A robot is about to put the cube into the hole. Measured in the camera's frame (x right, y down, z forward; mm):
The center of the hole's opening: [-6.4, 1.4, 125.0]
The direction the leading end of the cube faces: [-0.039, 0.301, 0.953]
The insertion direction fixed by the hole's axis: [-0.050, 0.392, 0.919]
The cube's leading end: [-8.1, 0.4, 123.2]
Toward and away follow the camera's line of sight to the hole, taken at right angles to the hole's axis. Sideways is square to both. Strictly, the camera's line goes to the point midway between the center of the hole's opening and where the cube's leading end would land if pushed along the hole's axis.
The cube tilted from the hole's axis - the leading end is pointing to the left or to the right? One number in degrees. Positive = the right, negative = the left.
+1
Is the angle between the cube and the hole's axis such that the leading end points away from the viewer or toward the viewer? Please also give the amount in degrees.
6° away
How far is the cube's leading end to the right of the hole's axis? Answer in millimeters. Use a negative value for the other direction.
-2
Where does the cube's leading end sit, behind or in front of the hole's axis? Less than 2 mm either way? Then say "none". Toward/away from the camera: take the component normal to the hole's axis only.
none
